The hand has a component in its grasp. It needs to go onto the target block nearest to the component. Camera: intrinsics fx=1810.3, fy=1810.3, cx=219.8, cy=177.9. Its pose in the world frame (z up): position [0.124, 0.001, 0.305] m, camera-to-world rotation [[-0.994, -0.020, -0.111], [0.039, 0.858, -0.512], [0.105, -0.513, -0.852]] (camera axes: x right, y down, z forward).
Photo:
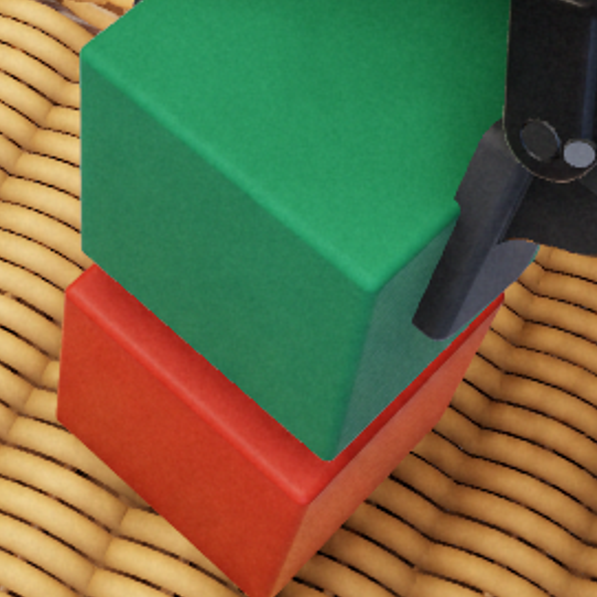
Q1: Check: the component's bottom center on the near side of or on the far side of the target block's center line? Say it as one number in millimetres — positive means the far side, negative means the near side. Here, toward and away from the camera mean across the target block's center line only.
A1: 2

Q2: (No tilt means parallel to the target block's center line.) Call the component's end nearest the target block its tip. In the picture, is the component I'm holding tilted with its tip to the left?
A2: No

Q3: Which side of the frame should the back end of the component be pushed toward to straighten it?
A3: Right

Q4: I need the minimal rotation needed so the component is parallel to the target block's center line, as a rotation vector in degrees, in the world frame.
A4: [-3, -2, 0]

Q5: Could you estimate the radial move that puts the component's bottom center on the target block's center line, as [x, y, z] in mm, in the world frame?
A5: [2.0, 1.5, 0.0]

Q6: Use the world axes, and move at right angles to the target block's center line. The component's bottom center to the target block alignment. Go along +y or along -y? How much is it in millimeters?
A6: 2 mm +y

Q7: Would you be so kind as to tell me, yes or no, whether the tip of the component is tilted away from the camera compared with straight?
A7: No

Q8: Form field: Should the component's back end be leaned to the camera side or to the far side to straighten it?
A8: The back end should be leaned 2° to the camera side.

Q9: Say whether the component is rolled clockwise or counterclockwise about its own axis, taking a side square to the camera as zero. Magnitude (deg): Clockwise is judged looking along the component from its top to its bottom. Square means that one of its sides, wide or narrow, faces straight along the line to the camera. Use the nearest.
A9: 32° clockwise

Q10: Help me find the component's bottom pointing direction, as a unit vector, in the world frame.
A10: [-0.04, 0.04, -1.00]

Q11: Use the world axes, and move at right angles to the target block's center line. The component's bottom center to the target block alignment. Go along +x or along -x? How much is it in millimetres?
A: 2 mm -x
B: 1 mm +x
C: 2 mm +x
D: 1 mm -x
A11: C

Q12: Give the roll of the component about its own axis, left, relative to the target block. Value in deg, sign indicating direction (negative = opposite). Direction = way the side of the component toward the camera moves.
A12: 1

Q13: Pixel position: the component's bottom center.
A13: x=309, y=255

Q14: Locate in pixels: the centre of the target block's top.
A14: x=289, y=289

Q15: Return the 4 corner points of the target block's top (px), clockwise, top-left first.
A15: x=59, y=288, x=274, y=98, x=511, y=291, x=305, y=506

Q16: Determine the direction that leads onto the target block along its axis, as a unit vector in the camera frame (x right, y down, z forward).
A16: [-0.11, 0.51, 0.85]

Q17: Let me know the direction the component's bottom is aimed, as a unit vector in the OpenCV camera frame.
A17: [-0.06, 0.55, 0.83]

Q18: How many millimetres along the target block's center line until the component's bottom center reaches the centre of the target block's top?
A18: 8 mm

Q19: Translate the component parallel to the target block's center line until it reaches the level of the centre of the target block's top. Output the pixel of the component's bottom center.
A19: x=301, y=281

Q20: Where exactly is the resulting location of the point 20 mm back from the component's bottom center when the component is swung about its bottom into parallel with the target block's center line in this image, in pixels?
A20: x=329, y=187
